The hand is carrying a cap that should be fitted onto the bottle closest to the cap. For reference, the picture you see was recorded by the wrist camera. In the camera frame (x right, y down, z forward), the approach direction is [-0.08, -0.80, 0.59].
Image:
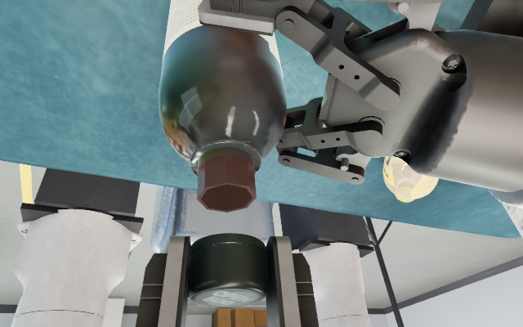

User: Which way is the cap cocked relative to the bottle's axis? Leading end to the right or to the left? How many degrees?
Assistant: Right, 1 deg
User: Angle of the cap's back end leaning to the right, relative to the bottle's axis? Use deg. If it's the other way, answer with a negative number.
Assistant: -1
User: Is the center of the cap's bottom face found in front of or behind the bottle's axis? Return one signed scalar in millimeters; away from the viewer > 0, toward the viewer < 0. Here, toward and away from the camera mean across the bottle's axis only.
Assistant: +5.3
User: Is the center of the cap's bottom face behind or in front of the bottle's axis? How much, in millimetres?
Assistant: Behind, 5.3 mm
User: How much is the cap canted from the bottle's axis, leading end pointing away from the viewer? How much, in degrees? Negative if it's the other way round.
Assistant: 0
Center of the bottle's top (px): (226, 198)
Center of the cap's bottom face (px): (228, 248)
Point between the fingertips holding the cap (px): (229, 262)
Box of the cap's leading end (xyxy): [190, 232, 265, 262]
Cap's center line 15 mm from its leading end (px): (228, 287)
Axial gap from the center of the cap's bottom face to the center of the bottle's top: 19.8 mm
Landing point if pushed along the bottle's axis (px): (227, 204)
